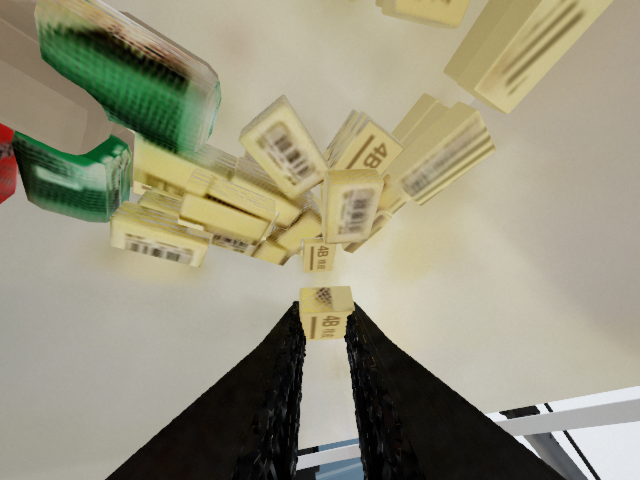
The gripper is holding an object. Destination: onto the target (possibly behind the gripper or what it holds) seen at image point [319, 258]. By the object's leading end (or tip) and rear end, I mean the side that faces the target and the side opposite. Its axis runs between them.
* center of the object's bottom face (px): x=322, y=303
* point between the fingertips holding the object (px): x=324, y=311
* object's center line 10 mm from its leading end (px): x=324, y=325
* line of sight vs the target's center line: 52°
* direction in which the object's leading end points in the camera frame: [-0.08, -0.73, 0.68]
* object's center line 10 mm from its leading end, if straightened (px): x=325, y=325
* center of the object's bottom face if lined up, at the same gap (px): x=327, y=307
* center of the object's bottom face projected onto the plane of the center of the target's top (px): x=314, y=254

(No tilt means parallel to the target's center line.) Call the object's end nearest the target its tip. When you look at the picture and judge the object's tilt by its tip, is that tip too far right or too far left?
The tip is too far right.

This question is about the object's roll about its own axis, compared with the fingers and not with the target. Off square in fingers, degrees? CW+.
+5°

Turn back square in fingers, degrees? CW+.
-5°

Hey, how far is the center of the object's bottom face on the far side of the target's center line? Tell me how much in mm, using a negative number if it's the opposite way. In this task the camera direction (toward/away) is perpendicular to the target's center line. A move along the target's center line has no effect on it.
-4.1
